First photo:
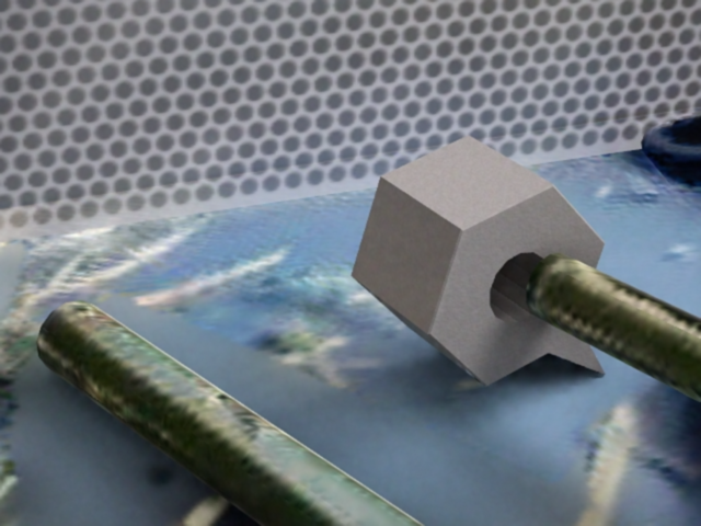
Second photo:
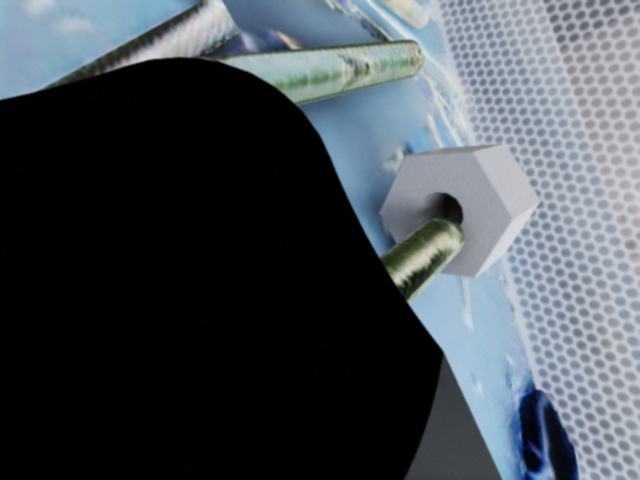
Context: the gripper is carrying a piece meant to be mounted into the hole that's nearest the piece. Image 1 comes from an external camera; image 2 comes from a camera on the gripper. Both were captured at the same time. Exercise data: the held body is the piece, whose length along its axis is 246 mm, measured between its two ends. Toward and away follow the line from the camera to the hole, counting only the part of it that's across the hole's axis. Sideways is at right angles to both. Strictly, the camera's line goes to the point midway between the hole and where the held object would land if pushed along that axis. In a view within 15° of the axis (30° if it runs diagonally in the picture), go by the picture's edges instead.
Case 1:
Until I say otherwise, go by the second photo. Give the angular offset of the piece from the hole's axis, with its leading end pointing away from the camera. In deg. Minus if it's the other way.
1.1
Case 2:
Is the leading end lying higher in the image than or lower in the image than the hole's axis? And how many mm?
lower, 11.4 mm
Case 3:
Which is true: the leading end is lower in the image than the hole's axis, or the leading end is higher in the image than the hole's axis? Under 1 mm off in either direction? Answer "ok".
lower
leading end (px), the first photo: (549,285)
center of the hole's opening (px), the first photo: (519,287)
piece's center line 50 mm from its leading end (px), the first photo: (650,335)
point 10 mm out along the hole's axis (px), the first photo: (536,299)
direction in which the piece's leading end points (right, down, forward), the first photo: [-0.60, -0.33, 0.72]
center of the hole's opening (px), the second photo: (438,215)
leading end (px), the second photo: (442,236)
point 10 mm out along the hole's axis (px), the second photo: (431,219)
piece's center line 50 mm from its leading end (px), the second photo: (404,270)
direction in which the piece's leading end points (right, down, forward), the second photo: [0.58, -0.33, 0.75]
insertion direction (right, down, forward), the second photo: [0.64, -0.24, 0.73]
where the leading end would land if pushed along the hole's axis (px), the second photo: (444,235)
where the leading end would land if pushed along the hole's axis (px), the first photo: (545,282)
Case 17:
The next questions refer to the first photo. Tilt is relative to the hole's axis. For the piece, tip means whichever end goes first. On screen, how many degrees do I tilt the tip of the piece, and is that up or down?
5.5°, up
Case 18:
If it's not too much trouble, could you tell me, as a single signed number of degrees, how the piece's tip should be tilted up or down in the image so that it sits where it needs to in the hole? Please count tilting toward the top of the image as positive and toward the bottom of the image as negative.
+5.5°
